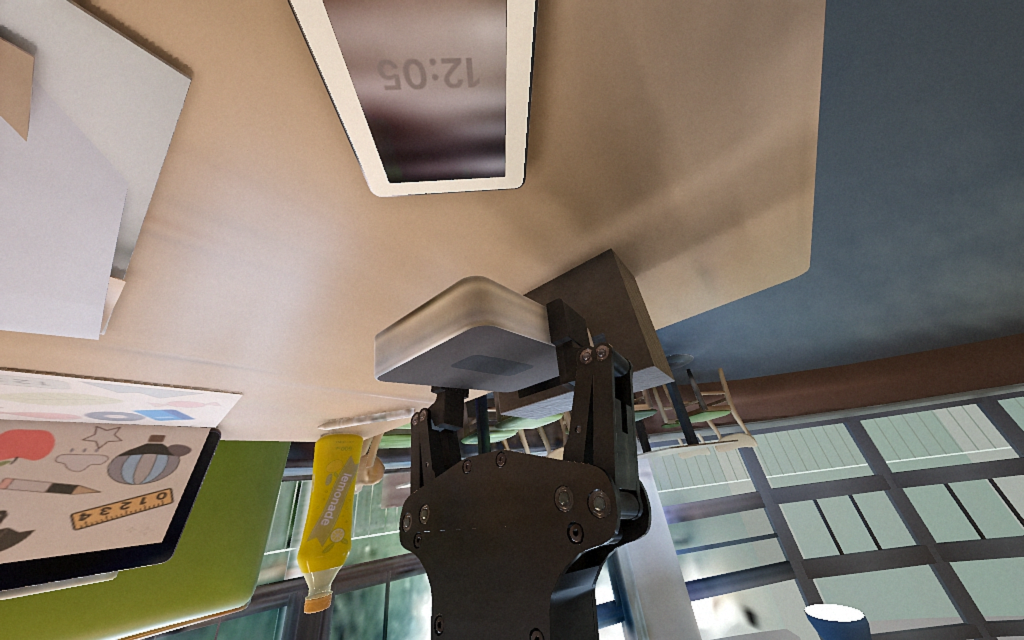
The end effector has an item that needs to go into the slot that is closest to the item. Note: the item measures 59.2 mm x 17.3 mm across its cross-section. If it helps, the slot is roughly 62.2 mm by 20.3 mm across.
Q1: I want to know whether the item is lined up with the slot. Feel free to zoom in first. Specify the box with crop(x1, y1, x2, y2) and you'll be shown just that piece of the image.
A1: crop(390, 80, 730, 420)
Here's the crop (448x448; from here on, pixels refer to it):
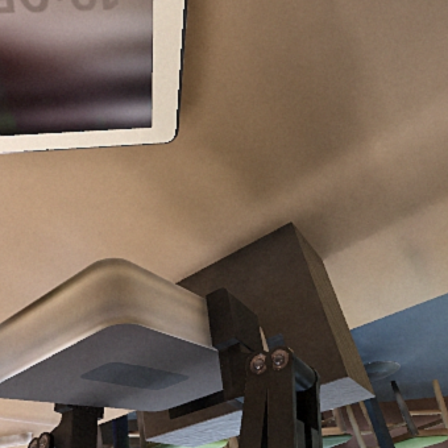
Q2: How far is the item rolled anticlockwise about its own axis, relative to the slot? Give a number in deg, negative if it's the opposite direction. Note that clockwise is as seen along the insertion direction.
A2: 0
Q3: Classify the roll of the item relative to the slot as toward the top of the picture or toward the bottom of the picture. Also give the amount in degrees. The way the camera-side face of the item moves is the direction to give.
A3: 0°
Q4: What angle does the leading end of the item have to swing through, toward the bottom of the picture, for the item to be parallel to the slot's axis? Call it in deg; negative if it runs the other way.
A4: +4
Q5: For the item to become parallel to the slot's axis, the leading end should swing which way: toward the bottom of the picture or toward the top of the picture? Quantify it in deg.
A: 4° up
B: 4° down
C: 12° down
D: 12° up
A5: B
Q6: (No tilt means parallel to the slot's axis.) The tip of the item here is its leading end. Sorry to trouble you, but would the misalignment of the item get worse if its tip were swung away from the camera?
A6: Yes
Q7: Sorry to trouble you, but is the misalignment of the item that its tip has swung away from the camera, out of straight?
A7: Yes
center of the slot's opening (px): (222,378)
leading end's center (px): (209,373)
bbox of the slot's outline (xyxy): [164, 332, 295, 420]
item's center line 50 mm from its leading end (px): (131,354)
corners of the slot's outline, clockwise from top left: (164,379), (281,332), (295,378), (169,420)
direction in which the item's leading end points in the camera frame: [0.60, 0.23, 0.76]
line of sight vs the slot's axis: 32°
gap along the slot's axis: 11.0 mm
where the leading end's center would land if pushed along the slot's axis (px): (222,378)
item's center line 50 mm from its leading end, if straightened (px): (130,341)
